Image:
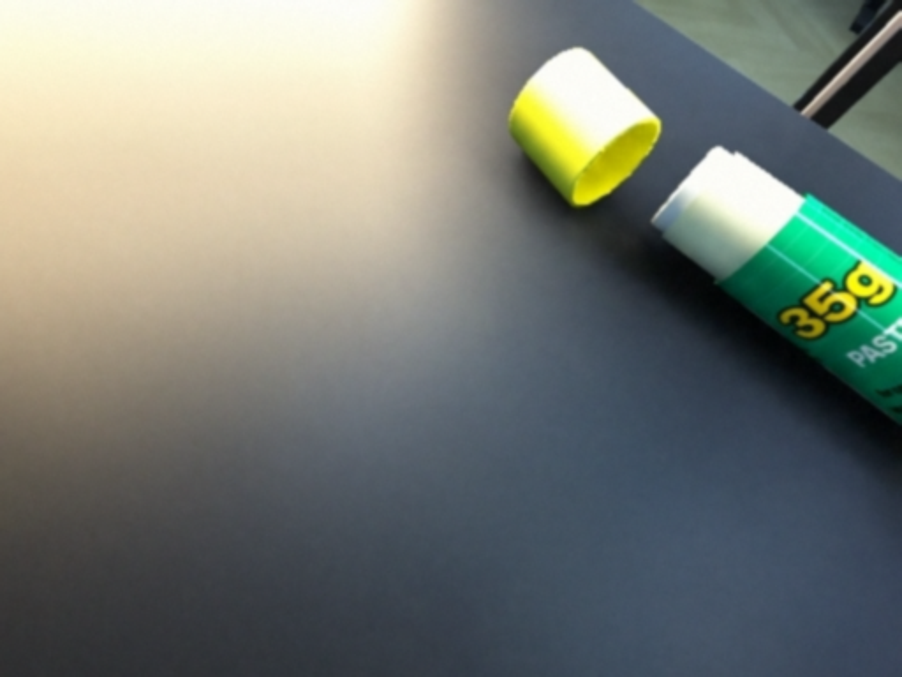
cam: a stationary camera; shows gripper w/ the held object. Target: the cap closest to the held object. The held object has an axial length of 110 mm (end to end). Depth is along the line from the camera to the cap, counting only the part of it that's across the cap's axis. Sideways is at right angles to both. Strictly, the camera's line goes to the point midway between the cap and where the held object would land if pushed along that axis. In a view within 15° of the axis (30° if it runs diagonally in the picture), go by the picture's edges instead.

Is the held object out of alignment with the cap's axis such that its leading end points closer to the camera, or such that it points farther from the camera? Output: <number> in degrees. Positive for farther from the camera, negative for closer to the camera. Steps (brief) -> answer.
If it were straight, the held object would be seen about 76° from end-on
It's seen about 88° from end-on
Its back end leans 88 - 76 = 12° farther from the camera, so its leading end points closer to the camera
Final answer: -12
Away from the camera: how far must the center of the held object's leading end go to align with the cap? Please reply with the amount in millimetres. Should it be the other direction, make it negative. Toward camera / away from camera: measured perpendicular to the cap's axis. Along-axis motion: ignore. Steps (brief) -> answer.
Leading end at [682, 185], cap at [614, 166]
Gap along the axis ≈ 14.4 mm
Pushed straight in, it lands at [647, 150]
Its miss has a component of 12.1 px farther from the camera
Scale that way ≈ 1.18 px/mm
Offset = 12.1 / 1.18 = 10.3 mm
Final answer: -10.3
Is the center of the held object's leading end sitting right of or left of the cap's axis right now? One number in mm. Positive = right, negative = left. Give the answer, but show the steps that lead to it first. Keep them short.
Leading end at [682, 185], cap at [614, 166]
Gap along the axis ≈ 14.4 mm
Pushed straight in, it lands at [647, 150]
Its miss has a component of 34.8 px right
Scale that way ≈ 4.05 px/mm
Offset = 34.8 / 4.05 = 8.6 mm
Final answer: 8.6
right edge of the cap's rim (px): [656, 124]
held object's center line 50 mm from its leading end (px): [841, 301]
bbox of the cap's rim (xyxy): [573, 121, 656, 204]
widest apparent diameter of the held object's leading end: 103 px
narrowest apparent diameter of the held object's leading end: 3 px
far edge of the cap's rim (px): [626, 176]
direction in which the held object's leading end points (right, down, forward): [-0.73, -0.66, 0.18]
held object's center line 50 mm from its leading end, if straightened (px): [821, 326]
